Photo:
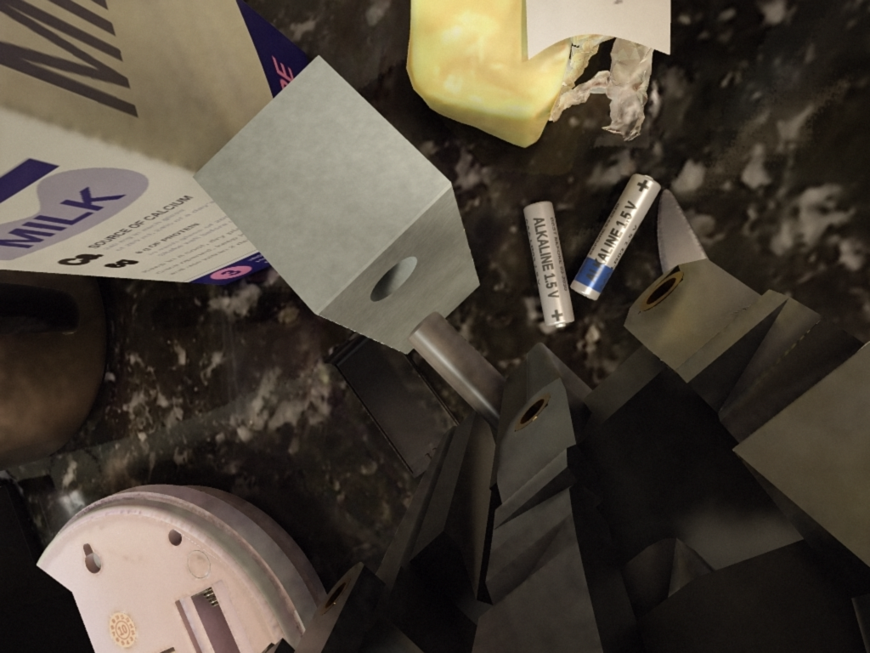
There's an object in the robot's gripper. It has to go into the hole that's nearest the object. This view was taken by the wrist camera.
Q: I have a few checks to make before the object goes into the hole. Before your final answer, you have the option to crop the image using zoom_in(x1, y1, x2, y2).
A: zoom_in(300, 180, 570, 450)
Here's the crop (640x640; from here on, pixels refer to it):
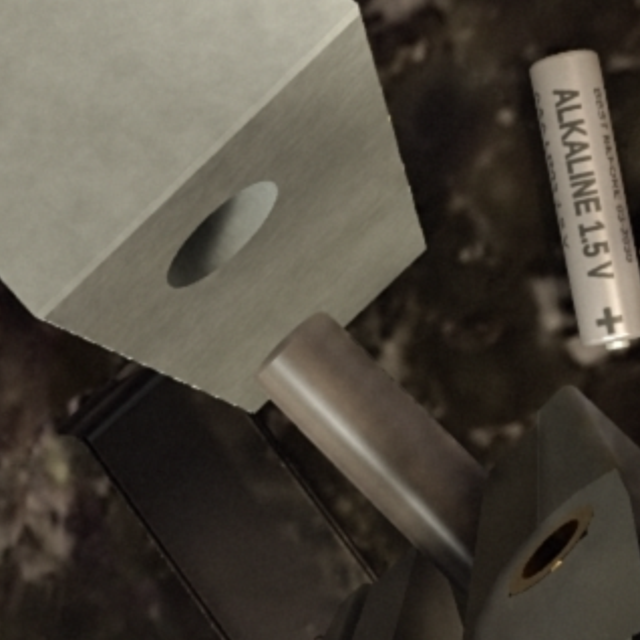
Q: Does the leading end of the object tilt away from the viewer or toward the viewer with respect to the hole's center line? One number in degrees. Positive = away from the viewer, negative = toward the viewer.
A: -5
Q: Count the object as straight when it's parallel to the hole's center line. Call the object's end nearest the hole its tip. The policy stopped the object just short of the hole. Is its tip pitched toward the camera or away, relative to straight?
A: Its tip is pitched toward the camera.
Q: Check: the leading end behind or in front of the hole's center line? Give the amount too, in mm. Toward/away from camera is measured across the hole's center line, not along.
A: behind, 2.8 mm
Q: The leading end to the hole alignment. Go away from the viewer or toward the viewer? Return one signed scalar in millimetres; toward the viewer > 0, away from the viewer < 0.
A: +2.8
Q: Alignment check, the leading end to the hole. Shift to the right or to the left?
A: right
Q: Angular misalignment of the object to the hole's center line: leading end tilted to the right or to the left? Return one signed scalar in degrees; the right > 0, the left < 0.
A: -1
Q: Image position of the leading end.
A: (285, 342)
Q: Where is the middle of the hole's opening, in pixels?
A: (223, 235)
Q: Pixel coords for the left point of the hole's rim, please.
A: (169, 286)
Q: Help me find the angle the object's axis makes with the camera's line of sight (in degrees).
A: 82°
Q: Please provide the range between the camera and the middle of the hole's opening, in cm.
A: 12.9 cm
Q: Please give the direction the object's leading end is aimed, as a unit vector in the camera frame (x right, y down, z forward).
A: [-0.70, -0.70, 0.11]
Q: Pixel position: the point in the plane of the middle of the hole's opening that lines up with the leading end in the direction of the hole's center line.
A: (208, 260)
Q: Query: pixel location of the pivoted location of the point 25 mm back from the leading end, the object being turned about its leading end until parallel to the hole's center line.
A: (457, 524)
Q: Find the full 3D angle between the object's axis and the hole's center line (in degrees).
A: 5°
